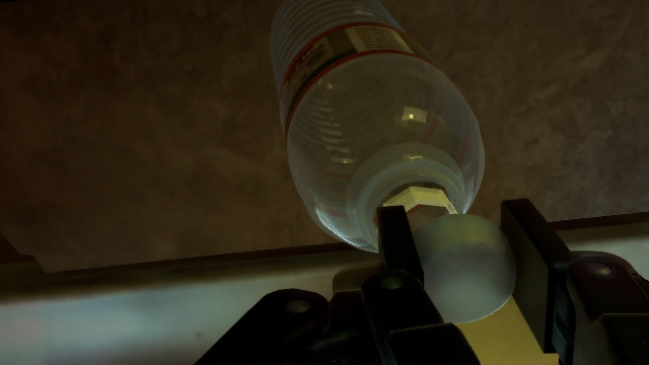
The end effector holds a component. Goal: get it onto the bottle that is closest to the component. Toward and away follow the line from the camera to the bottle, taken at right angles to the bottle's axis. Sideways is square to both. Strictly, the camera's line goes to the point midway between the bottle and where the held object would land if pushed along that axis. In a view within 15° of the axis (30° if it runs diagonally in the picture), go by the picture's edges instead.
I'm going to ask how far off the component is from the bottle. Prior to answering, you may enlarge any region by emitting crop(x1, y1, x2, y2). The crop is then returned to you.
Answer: crop(350, 155, 560, 365)
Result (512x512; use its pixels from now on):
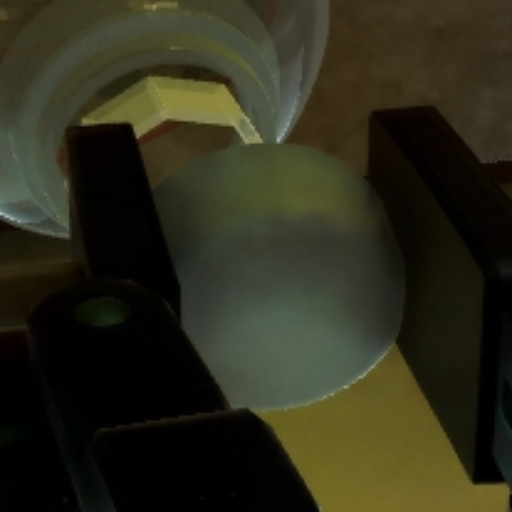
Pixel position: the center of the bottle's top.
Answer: (179, 194)
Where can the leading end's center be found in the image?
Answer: (254, 250)
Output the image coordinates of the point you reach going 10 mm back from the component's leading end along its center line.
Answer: (272, 312)
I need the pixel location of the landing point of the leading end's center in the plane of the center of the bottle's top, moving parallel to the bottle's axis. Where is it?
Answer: (226, 197)
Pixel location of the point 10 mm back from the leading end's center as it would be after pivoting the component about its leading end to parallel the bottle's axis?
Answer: (284, 308)
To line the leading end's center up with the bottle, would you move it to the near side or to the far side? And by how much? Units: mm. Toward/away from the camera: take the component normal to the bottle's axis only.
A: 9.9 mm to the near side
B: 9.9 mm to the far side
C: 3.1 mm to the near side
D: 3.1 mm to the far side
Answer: C
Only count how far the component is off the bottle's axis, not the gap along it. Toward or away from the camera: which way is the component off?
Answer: Away from the camera
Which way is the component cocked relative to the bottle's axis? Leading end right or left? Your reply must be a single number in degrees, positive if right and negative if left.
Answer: 7
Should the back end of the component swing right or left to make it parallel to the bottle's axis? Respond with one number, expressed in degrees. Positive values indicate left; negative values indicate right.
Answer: -7
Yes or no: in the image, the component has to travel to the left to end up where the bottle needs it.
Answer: Yes
